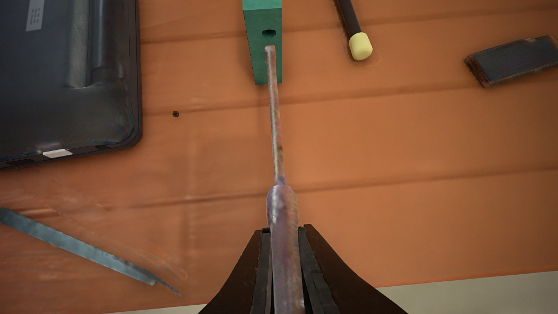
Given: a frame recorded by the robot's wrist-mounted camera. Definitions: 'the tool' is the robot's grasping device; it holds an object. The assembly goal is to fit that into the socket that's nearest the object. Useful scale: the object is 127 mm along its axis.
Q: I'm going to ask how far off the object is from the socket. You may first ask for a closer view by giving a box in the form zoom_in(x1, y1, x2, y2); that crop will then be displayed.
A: zoom_in(220, 0, 320, 100)
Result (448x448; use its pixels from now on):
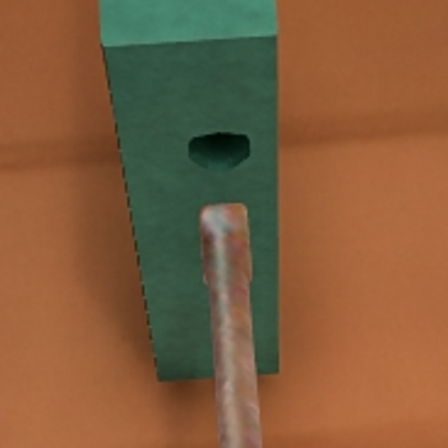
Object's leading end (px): [223, 210]
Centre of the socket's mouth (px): [219, 152]
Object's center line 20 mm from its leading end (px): [233, 353]
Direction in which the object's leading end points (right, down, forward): [-0.07, -0.90, 0.42]
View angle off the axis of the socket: 47°
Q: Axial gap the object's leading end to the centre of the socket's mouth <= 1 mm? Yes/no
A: No
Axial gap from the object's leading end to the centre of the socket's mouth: 9.6 mm
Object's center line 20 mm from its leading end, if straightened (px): [234, 366]
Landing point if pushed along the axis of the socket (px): [217, 140]
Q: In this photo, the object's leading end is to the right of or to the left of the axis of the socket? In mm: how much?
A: Left, 0.1 mm
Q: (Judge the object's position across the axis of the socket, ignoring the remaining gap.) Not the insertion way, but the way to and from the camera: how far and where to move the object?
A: 1.8 mm farther from the camera
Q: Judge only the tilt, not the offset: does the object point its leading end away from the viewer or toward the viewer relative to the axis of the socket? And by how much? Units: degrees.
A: Away, 6°
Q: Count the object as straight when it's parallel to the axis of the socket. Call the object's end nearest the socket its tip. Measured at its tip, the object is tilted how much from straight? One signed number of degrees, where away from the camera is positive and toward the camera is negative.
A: +6°
